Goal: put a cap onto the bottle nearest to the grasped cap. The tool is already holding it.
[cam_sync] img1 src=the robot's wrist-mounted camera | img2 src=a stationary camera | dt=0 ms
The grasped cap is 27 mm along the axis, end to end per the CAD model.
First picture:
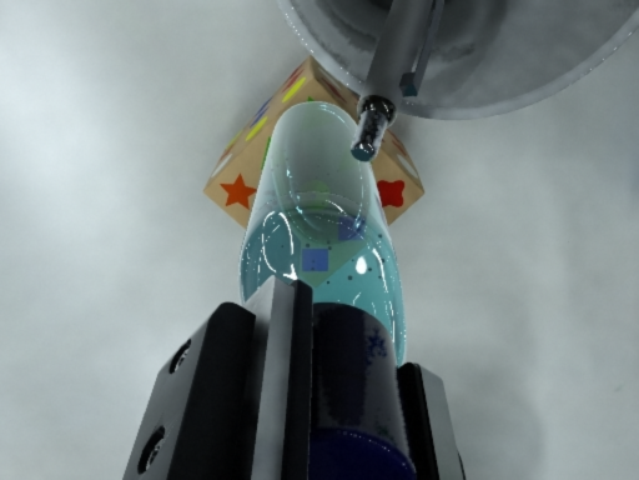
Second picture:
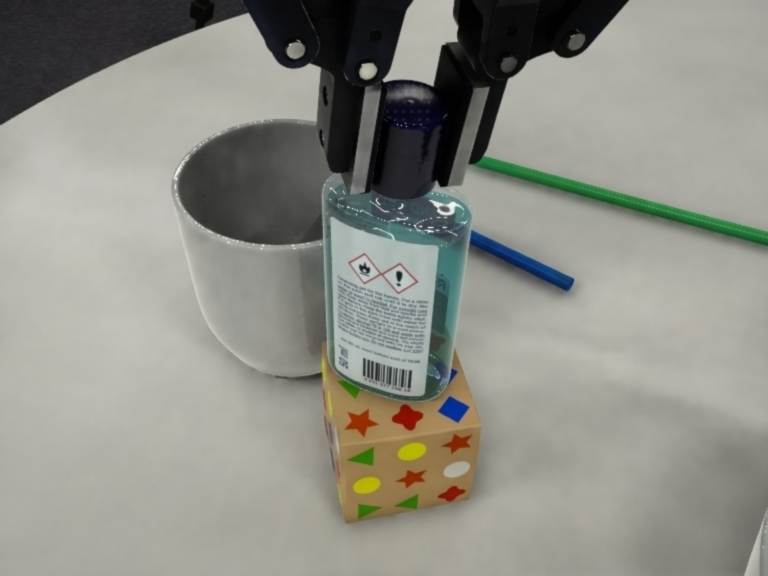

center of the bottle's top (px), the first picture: x=326, y=337
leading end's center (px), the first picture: x=326, y=354
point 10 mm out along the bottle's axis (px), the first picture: x=326, y=373
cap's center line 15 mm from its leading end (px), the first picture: x=326, y=424
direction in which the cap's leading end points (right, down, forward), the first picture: [0.00, -0.54, 0.84]
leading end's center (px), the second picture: x=398, y=175
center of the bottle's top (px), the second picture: x=397, y=186
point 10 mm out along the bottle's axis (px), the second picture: x=398, y=160
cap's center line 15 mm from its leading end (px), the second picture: x=404, y=135
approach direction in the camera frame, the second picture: [-0.03, 0.72, 0.69]
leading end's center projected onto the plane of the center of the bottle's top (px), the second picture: x=397, y=187
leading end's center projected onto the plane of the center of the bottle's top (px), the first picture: x=325, y=338
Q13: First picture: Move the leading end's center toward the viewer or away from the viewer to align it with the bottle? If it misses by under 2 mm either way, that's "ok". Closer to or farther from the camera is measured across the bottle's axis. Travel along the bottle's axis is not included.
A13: ok
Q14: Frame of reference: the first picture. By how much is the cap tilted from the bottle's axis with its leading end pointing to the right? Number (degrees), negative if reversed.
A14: +0.3
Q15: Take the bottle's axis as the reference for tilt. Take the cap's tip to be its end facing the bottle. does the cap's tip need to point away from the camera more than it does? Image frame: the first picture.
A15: yes
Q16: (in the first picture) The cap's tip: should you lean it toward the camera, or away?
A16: away
